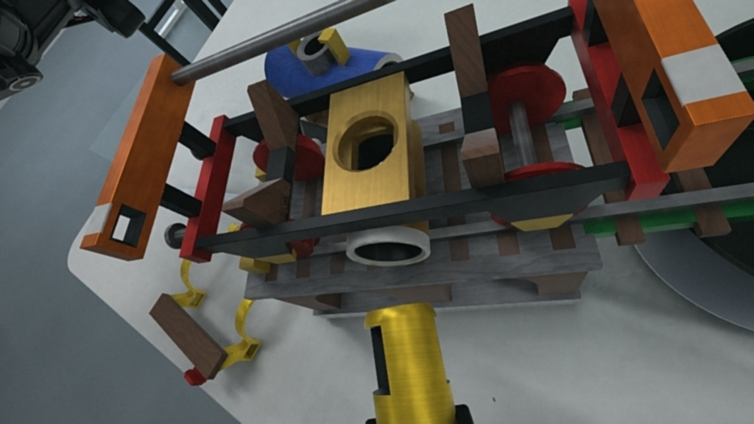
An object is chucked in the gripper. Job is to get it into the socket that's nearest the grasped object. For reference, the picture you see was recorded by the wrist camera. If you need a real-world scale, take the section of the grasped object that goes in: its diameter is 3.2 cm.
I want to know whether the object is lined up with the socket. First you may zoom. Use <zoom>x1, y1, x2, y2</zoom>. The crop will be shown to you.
<zoom>220, 154, 490, 424</zoom>
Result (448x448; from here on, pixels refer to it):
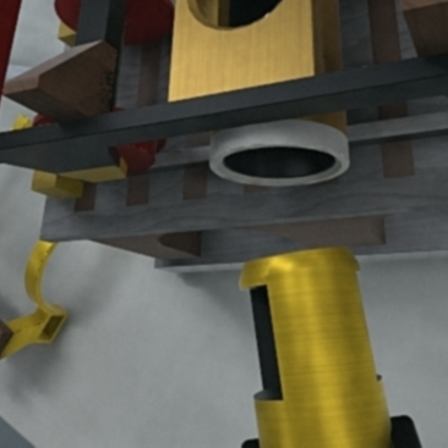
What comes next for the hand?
Tilt the object's rear end 8° left and 4° closer to the camera, pivoting on its leading end. Shift the object 4.2 mm left and 5.4 mm farther from the camera. Then push it straight in.
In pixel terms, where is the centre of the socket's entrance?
[278, 166]
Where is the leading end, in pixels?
[296, 255]
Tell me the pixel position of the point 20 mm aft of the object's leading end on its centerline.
[309, 336]
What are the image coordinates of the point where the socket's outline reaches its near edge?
[277, 147]
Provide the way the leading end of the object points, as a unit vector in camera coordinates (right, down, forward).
[-0.15, -0.93, 0.34]
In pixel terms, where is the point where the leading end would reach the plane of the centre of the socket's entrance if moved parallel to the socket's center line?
[293, 160]
